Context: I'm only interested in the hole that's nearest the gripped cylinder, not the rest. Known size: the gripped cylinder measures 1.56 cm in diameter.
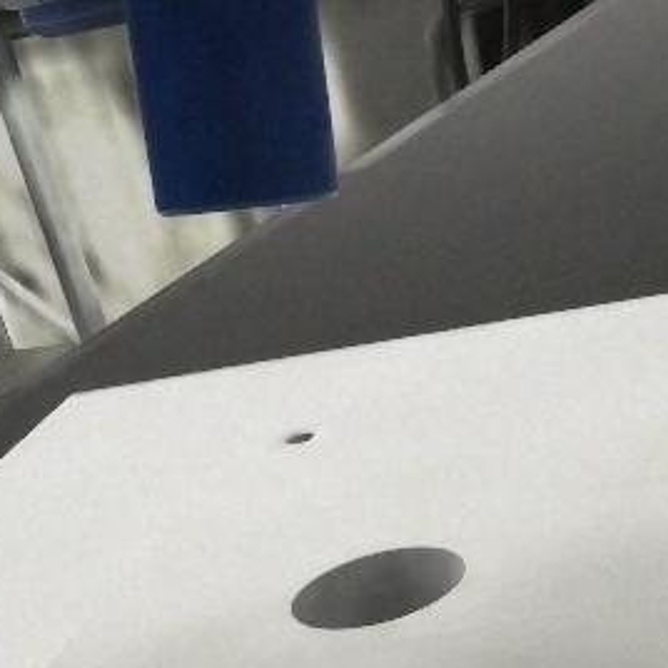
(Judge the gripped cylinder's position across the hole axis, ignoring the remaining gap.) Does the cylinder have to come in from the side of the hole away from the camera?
Yes
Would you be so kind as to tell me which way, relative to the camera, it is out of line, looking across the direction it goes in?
Away from the camera
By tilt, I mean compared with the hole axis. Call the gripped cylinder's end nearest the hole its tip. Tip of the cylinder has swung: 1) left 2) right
1
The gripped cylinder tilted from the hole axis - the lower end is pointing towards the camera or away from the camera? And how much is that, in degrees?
Towards, 10°
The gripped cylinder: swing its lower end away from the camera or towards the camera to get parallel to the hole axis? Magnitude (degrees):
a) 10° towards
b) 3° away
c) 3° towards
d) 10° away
d
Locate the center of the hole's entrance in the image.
(378, 585)
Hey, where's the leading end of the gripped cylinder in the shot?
(249, 207)
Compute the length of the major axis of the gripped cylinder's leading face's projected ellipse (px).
185 px
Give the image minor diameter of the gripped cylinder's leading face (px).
4 px
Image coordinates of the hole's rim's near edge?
(388, 620)
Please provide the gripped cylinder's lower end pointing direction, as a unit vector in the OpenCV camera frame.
[0.10, 0.94, 0.33]
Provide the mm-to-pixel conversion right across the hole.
10.8
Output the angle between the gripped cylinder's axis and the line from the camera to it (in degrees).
89°
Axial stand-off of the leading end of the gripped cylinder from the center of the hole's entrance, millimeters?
35 mm
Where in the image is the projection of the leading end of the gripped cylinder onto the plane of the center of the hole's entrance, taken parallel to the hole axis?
(359, 583)
